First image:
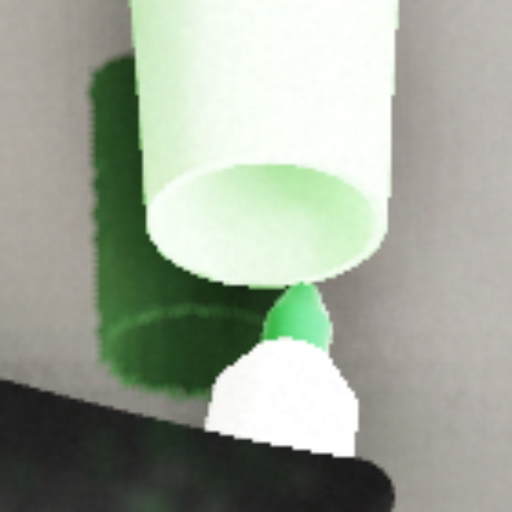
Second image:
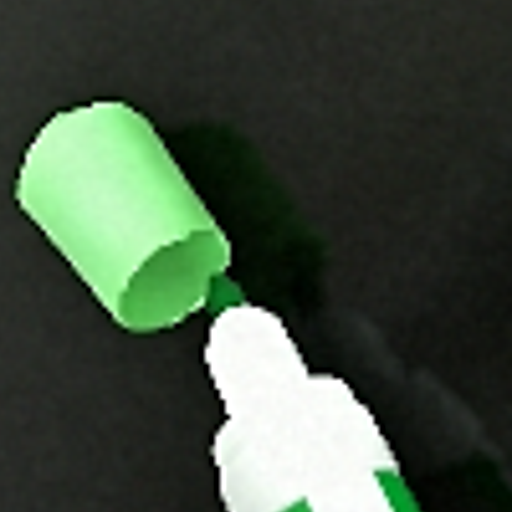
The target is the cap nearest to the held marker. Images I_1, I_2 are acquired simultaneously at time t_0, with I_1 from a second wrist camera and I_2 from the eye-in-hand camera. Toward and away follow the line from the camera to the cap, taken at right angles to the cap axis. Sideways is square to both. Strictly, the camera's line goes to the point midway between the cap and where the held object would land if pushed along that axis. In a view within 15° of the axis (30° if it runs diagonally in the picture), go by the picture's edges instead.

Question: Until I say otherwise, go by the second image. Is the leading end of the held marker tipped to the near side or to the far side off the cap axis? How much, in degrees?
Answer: 2° to the near side
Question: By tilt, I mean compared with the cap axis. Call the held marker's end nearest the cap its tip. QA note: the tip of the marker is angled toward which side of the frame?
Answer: Right
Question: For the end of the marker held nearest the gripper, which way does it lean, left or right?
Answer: left
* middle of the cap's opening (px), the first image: (267, 226)
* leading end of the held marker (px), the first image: (304, 288)
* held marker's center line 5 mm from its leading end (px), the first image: (294, 349)
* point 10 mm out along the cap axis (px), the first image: (269, 364)
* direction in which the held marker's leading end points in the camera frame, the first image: [0.13, -0.87, 0.47]
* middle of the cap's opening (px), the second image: (174, 281)
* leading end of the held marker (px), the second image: (214, 276)
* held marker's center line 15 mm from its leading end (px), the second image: (266, 387)
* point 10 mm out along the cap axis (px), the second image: (219, 342)
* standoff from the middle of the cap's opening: 2.7 mm
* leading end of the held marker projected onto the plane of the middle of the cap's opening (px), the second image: (202, 261)
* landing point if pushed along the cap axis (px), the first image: (303, 252)
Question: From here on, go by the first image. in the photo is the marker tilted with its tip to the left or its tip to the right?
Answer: right
